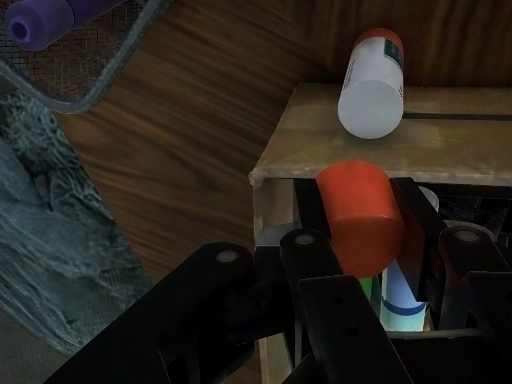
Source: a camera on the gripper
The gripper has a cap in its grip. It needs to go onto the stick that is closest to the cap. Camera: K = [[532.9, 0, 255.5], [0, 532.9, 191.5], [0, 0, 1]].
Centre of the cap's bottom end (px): (349, 195)
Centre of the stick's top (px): (369, 110)
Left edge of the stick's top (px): (337, 106)
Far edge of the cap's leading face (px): (343, 227)
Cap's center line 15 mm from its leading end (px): (355, 226)
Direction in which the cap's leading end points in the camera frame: [0.01, -0.62, 0.79]
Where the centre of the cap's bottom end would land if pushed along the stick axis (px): (360, 123)
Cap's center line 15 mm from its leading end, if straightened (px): (345, 221)
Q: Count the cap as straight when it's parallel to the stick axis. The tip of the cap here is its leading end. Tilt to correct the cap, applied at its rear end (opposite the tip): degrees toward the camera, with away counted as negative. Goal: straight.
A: 6°
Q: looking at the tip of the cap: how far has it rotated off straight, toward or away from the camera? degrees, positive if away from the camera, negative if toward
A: -6°
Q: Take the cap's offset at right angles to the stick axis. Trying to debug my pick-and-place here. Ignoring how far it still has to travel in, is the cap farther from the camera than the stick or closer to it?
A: Farther
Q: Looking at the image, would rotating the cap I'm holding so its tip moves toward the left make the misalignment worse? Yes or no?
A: Yes
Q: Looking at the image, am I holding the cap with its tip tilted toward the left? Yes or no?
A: Yes
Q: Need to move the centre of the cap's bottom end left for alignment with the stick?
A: No
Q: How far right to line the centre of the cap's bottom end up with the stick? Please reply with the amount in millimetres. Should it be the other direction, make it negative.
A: 3
